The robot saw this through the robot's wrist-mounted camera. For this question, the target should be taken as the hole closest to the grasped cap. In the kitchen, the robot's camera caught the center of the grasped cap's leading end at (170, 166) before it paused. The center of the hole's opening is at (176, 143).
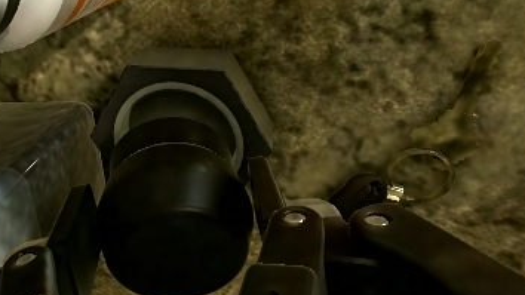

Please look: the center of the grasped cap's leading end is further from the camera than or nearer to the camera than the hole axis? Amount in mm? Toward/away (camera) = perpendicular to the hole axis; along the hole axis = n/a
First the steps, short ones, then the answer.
Leading end at (170, 166), hole at (176, 143)
Gap along the axis ≈ 11.8 mm
Pushed straight in, it lands at (177, 151)
Its miss has a component of 6.2 px further from the camera
Scale that way ≈ 2.06 px/mm
Offset = 6.2 / 2.06 = 3.0 mm
Answer: Further, 3.0 mm

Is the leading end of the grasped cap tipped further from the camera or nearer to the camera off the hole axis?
Nearer

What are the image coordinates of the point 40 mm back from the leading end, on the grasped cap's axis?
(177, 254)

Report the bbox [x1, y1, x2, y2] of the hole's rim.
[120, 88, 236, 194]

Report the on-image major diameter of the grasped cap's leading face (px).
122 px

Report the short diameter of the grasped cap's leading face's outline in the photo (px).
92 px

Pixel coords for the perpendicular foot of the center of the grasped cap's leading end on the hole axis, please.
(170, 158)
